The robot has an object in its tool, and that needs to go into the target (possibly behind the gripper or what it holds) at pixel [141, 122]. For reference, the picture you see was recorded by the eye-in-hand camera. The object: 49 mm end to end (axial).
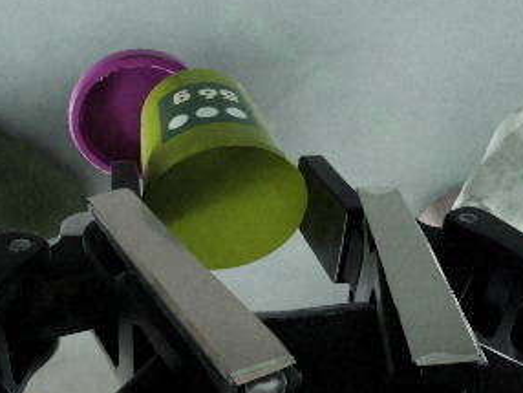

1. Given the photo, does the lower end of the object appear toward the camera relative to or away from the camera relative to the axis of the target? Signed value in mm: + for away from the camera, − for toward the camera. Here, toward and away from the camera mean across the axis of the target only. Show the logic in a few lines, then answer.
Leading end at [195, 114], target at [141, 122]
Gap along the axis ≈ 3.7 mm
Pushed straight in, it lands at [194, 108]
Its miss has a component of 4.9 px toward the camera
Scale that way ≈ 2.52 px/mm
Offset = 4.9 / 2.52 = 1.9 mm
=> -1.9
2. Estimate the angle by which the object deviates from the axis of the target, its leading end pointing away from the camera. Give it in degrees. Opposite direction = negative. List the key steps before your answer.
If it were straight, the object would be seen about 30° from end-on
It's seen about 35° from end-on
Its rear end leans 35 - 30 = 5° away from the camera, so its leading end points toward the camera
=> -5
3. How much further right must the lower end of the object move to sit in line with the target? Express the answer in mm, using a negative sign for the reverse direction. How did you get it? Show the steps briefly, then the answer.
Leading end at [195, 114], target at [141, 122]
Gap along the axis ≈ 3.7 mm
Pushed straight in, it lands at [194, 108]
Its miss has a component of 55.1 px right
Scale that way ≈ 2.9 px/mm
Offset = 55.1 / 2.9 = 19.0 mm
=> -19.0
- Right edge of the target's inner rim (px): [202, 112]
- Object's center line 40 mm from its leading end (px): [213, 191]
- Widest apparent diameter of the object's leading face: 108 px
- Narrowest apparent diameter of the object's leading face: 90 px
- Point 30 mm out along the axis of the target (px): [144, 171]
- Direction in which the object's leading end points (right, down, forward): [-0.09, -0.54, 0.83]
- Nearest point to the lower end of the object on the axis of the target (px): [141, 127]
